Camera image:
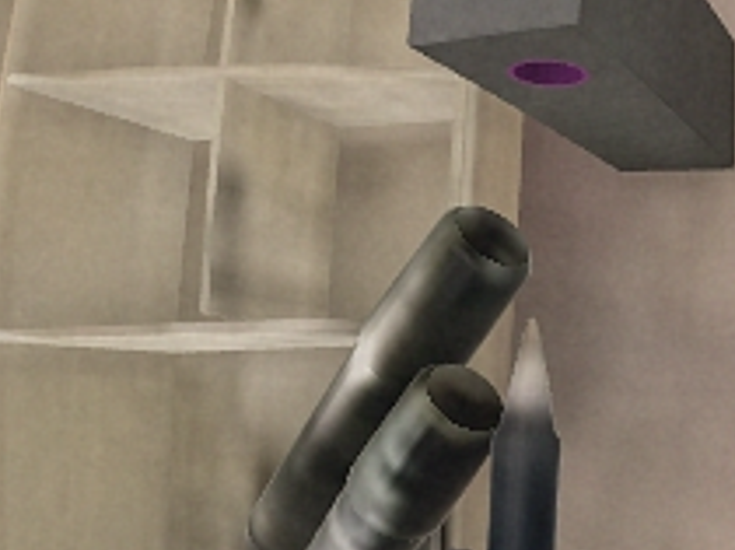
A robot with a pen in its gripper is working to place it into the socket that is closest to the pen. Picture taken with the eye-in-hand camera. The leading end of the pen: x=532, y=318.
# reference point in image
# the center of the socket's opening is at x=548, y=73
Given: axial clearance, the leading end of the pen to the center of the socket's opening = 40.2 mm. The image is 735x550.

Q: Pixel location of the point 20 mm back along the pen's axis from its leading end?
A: x=526, y=447

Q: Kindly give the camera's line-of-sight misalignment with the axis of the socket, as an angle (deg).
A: 71 degrees

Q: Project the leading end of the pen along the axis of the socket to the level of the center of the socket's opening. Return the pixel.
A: x=547, y=68

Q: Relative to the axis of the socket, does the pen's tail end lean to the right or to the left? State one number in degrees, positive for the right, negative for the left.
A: 1

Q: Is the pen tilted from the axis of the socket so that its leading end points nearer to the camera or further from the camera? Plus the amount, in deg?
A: nearer, 1 degree

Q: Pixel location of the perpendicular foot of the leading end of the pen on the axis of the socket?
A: x=533, y=318

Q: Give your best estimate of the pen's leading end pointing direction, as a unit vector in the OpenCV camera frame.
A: [0.05, -1.00, -0.06]
